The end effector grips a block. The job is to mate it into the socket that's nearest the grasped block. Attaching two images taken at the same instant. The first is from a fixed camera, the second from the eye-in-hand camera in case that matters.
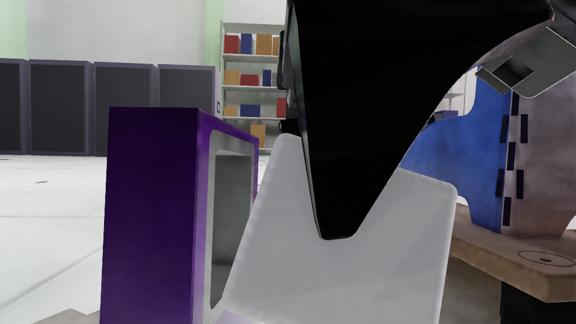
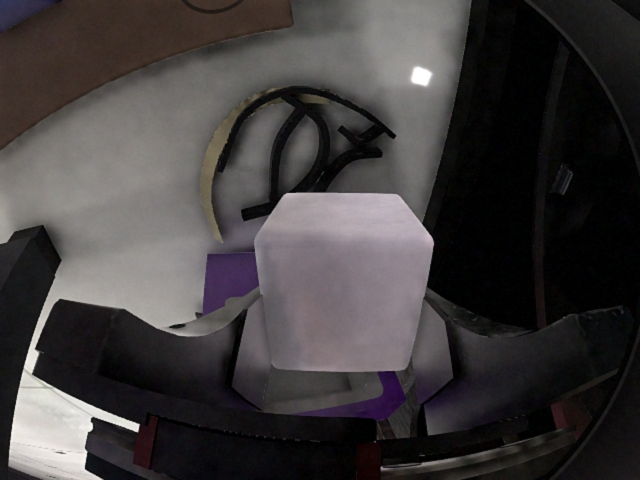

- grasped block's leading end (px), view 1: [253, 221]
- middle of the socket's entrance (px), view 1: [235, 218]
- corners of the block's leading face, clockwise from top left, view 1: [277, 130], [274, 174], [236, 289], [217, 305]
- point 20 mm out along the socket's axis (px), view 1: [272, 220]
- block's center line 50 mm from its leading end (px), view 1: [358, 255]
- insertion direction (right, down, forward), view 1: [-0.99, -0.03, 0.11]
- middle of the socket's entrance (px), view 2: [297, 345]
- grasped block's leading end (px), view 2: [340, 331]
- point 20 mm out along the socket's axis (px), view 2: [299, 327]
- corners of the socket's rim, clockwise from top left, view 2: [236, 305], [337, 298], [369, 386], [243, 404]
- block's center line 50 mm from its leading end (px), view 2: [342, 254]
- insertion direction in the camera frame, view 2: [-0.13, 0.79, 0.60]
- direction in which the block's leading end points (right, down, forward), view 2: [0.01, 0.92, 0.39]
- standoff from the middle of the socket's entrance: 15.2 mm
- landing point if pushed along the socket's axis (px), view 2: [335, 344]
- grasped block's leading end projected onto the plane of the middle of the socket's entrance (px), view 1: [221, 219]

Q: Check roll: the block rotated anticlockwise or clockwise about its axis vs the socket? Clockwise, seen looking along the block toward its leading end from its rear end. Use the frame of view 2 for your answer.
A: clockwise

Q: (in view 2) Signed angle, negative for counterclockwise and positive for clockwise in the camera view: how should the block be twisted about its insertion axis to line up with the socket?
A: -17°

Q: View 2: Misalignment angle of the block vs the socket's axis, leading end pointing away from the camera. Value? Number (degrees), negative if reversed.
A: -13

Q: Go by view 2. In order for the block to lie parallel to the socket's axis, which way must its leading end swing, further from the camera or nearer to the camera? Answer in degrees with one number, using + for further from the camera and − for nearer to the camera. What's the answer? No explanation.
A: +13

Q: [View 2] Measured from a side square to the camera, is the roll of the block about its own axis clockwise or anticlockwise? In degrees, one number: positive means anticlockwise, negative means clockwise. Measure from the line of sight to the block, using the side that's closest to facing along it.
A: +2

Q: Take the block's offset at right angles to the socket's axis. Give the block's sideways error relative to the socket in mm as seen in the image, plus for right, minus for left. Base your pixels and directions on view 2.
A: +22.8 mm

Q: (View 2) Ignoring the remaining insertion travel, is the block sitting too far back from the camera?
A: Yes.

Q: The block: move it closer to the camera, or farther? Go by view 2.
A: Closer

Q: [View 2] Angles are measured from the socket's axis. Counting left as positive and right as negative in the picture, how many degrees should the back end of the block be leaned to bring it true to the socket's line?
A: -11°

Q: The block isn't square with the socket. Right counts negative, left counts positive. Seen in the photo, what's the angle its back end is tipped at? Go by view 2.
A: 11°
